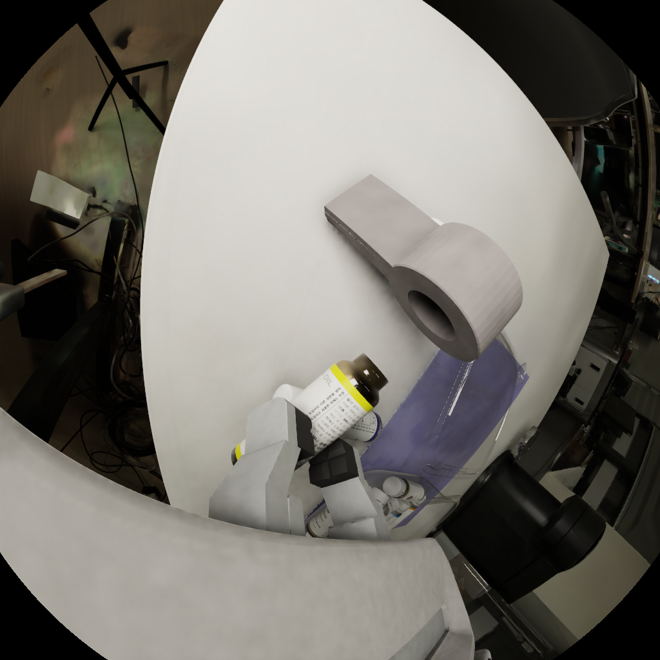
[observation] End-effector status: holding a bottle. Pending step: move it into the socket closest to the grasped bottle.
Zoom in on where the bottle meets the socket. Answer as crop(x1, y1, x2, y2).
crop(240, 260, 460, 480)
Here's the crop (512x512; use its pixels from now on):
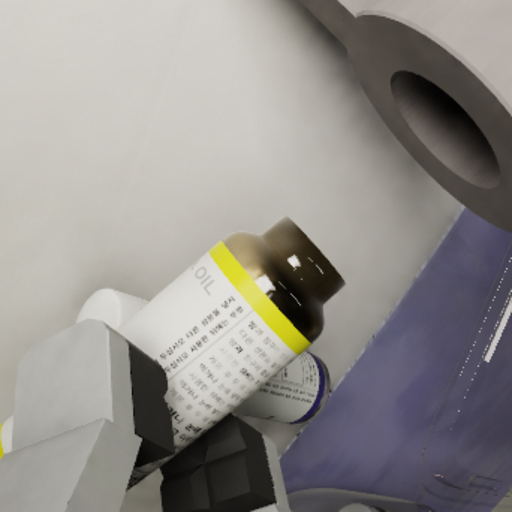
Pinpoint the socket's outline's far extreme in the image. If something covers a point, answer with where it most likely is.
x=426, y=147
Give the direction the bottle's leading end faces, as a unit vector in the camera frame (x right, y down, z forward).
[0.76, -0.65, 0.03]
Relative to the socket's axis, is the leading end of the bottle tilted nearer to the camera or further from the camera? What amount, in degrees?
nearer, 1.1°
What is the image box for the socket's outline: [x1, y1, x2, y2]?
[390, 70, 499, 188]
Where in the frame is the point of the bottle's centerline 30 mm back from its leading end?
x=182, y=362
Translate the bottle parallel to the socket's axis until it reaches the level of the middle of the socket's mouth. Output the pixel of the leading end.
x=441, y=133
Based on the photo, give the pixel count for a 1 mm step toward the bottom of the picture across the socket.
5.7
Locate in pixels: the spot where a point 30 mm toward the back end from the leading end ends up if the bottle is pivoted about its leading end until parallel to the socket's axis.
x=182, y=363
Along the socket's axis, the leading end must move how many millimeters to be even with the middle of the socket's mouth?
30.8 mm
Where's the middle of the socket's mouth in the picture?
x=443, y=131
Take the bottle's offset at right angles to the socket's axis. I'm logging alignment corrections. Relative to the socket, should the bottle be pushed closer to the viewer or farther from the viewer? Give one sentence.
It should be pushed closer to the viewer.
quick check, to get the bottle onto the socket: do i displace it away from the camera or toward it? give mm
toward the camera, 1.9 mm
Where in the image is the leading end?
x=315, y=249
